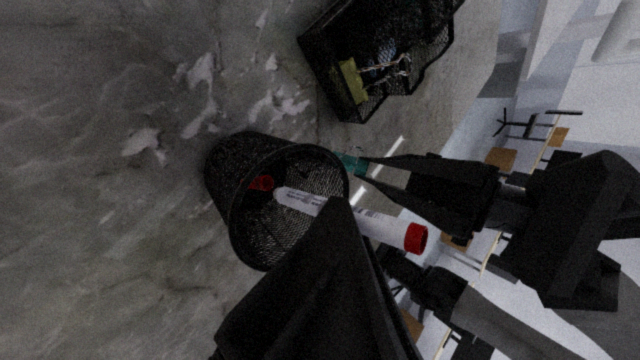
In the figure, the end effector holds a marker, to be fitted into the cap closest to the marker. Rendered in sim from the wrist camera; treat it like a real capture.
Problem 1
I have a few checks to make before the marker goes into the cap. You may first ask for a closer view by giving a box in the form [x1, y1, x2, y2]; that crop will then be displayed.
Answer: [220, 150, 320, 250]
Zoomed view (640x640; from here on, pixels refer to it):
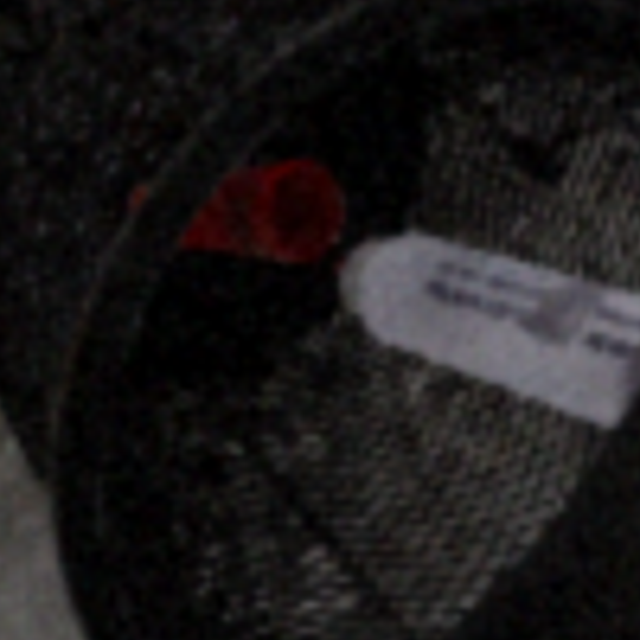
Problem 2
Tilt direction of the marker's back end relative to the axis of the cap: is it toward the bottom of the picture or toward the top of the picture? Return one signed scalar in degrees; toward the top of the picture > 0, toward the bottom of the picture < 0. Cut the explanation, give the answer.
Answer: -10
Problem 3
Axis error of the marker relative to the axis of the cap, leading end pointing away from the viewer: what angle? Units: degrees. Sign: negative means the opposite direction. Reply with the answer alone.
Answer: 11
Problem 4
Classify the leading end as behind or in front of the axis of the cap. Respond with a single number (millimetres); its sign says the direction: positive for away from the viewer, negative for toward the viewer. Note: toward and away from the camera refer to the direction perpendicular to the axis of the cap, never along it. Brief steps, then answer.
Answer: Leading end at (336, 266), cap at (307, 210)
Gap along the axis ≈ 10.5 mm
Pushed straight in, it lands at (281, 265)
Its miss has a component of 26.5 px toward the viewer
Scale that way ≈ 5.52 px/mm
Offset = 26.5 / 5.52 = 4.8 mm
Answer: -4.8
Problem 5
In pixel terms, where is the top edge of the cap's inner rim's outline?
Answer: (308, 165)
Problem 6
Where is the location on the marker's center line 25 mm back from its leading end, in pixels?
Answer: (456, 305)
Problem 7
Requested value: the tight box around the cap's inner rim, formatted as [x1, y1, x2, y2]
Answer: [273, 166, 341, 255]
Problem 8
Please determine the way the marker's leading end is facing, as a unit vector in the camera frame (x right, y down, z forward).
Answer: [-0.73, -0.14, 0.67]
